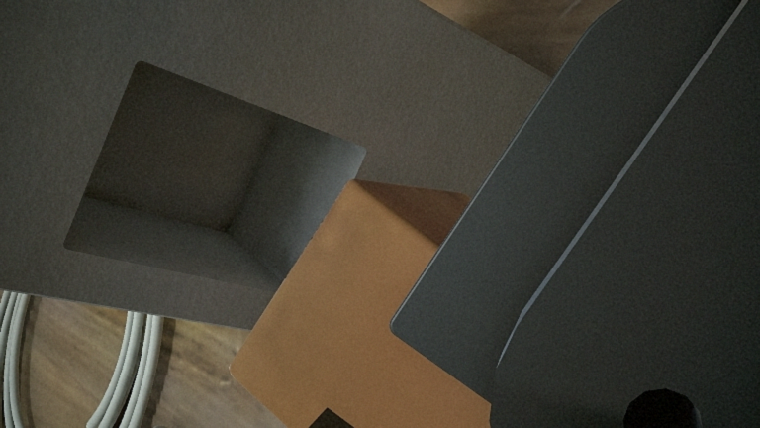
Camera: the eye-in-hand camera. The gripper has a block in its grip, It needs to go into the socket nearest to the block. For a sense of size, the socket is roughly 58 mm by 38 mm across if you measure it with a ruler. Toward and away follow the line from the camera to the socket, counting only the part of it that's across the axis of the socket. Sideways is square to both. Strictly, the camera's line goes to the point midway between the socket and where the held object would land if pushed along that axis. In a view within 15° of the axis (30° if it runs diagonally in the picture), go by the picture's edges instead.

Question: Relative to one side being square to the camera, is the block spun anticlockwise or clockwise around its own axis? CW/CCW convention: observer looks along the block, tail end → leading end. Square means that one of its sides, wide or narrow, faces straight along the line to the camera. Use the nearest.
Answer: anticlockwise
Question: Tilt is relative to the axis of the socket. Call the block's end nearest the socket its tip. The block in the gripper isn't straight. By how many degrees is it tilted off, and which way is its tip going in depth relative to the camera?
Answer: 29°, tip toward the camera
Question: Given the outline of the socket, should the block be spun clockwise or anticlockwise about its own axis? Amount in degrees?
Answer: anticlockwise, 1 deg
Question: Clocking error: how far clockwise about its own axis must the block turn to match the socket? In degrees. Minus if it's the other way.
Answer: -1
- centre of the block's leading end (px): (359, 267)
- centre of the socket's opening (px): (229, 193)
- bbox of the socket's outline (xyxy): [61, 59, 368, 297]
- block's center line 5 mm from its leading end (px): (382, 284)
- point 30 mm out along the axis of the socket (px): (303, 251)
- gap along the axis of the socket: 44.0 mm
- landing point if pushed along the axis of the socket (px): (241, 179)
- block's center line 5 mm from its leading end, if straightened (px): (376, 279)
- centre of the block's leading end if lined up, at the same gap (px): (345, 284)
